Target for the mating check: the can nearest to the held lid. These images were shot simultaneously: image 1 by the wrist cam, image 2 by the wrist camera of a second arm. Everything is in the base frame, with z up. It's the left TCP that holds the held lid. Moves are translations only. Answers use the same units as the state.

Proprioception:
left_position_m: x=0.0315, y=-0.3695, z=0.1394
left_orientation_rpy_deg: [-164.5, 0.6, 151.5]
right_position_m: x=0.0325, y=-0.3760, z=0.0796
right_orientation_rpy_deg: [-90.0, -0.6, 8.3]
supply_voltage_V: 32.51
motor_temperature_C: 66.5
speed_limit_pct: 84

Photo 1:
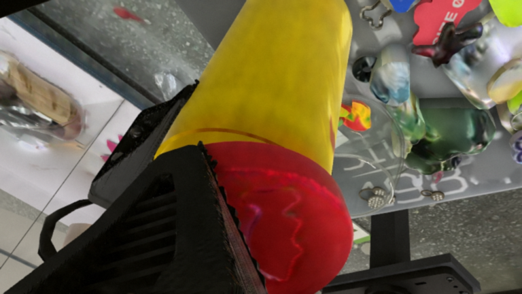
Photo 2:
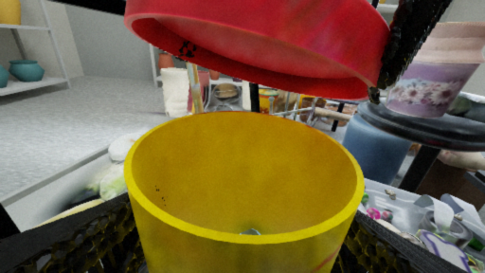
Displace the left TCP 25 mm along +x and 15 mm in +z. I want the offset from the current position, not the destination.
x=0.0250, y=0.0000, z=0.0150
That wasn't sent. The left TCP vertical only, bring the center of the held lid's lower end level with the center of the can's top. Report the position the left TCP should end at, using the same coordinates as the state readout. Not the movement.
x=0.0315, y=-0.3695, z=0.1135
